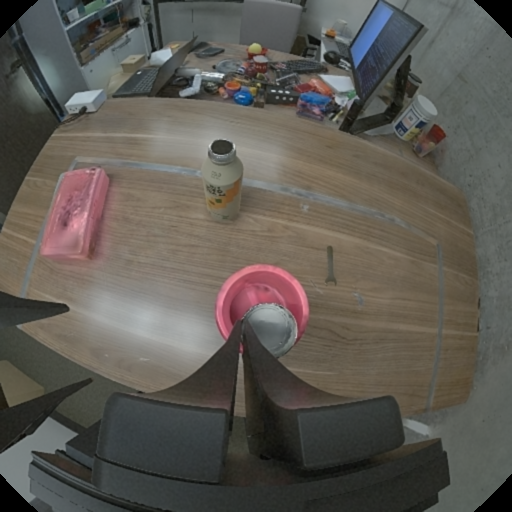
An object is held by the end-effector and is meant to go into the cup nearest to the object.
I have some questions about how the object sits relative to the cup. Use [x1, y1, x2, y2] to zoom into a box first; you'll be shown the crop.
[190, 220, 410, 440]
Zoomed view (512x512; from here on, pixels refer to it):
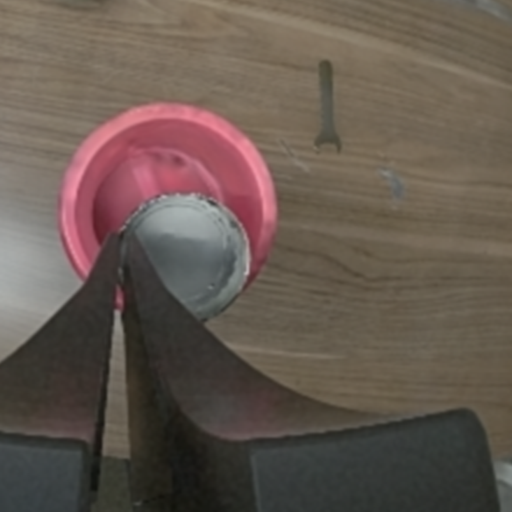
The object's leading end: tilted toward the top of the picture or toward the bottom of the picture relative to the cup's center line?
up
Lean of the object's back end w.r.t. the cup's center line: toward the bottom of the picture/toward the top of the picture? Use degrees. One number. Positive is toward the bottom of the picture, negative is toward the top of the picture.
6.4
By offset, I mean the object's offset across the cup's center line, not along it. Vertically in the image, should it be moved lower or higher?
Higher
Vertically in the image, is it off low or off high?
Low
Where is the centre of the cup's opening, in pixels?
(171, 211)
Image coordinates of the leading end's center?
(176, 253)
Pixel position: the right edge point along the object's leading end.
(236, 251)
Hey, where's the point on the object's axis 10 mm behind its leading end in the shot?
(181, 258)
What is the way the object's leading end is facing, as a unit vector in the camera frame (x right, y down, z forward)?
[-0.09, 0.16, 0.98]
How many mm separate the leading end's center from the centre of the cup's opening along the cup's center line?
Can't tell exactly from nearly end-on: roughly 0 to 18 mm. A side view would settle it.
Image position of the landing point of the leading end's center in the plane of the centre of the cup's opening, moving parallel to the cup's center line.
(173, 252)
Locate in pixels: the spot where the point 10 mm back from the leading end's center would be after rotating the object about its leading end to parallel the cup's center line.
(182, 254)
